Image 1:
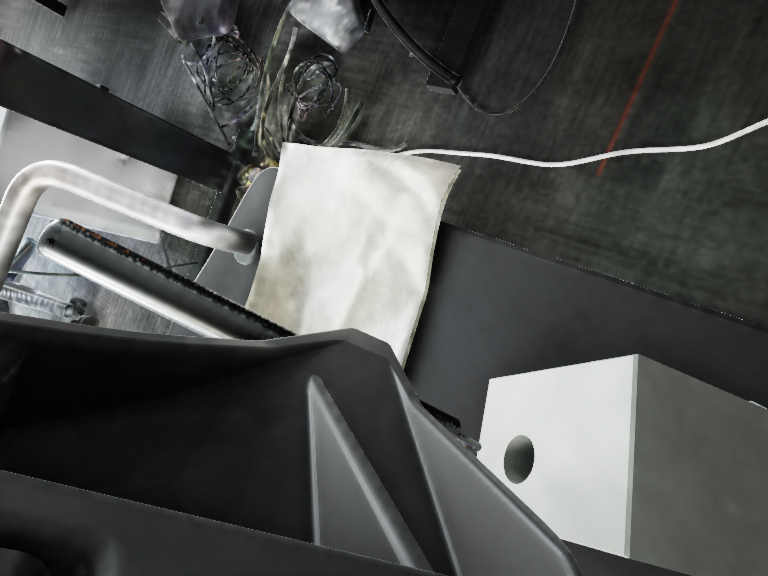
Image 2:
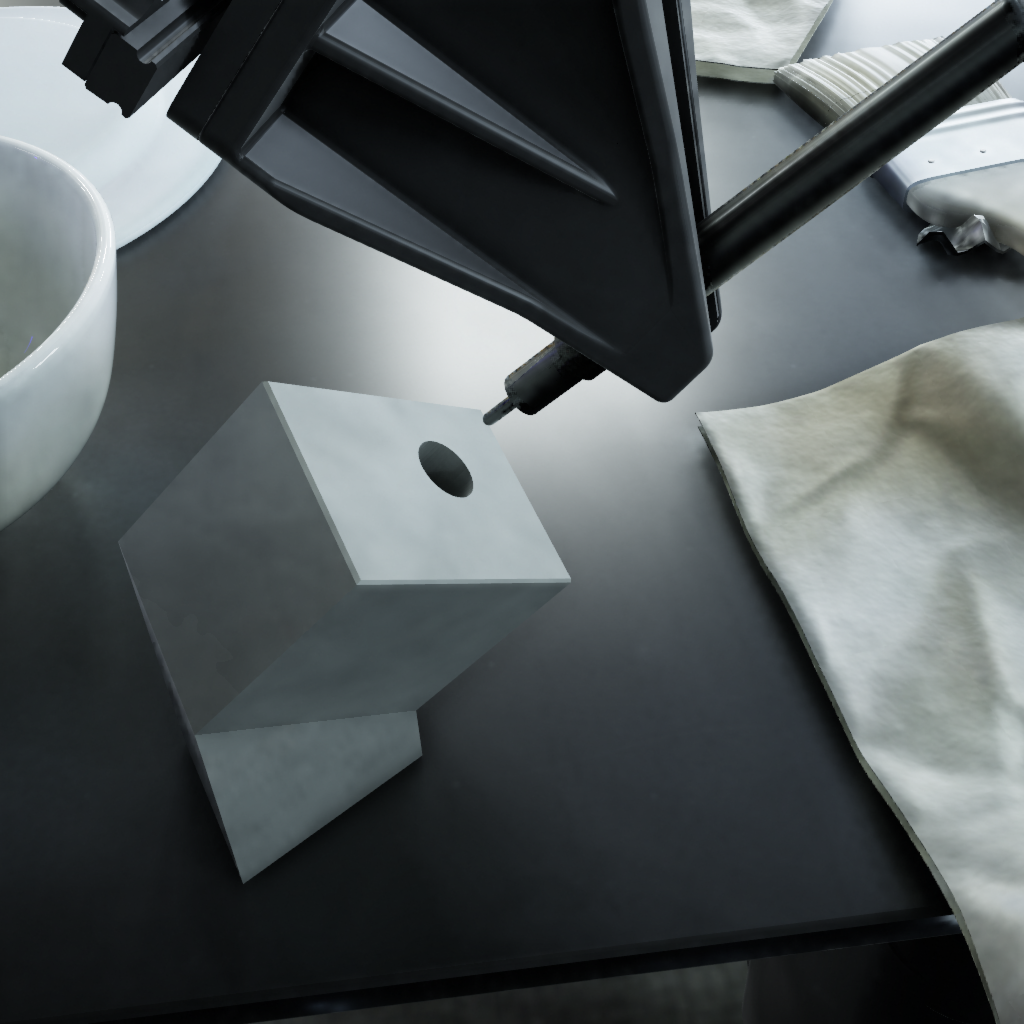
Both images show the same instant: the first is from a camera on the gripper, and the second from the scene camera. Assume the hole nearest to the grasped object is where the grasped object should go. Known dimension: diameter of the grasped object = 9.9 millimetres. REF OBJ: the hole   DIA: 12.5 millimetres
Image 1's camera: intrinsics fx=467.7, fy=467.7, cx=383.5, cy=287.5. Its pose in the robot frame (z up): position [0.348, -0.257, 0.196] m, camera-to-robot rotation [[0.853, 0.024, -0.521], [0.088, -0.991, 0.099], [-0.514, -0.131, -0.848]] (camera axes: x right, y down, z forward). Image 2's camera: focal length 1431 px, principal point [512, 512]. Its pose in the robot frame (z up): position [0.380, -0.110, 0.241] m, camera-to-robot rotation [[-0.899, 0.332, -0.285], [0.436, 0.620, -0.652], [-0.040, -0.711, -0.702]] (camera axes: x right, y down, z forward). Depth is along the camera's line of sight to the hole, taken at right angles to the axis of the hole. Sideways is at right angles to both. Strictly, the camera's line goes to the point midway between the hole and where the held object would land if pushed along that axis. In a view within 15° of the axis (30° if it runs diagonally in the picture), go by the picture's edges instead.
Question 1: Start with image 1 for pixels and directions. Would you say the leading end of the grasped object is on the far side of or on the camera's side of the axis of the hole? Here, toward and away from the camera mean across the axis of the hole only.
Camera's side
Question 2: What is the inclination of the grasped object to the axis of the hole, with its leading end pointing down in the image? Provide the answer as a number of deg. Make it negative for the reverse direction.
8
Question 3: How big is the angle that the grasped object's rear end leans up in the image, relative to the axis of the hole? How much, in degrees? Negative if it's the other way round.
8
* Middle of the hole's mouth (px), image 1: [518, 458]
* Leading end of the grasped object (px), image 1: [480, 448]
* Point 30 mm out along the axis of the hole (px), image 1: [417, 426]
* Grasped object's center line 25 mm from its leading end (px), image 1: [396, 406]
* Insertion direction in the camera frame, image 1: [0.89, 0.36, 0.27]
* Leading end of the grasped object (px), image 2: [484, 422]
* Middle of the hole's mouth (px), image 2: [446, 469]
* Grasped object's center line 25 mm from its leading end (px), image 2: [588, 345]
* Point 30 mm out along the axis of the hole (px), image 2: [558, 362]
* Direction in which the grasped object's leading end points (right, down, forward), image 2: [-0.68, 0.47, 0.56]
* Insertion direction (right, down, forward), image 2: [-0.65, 0.58, 0.50]
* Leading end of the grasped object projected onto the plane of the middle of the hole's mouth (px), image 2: [439, 465]
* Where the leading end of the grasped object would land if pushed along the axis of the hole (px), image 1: [521, 461]
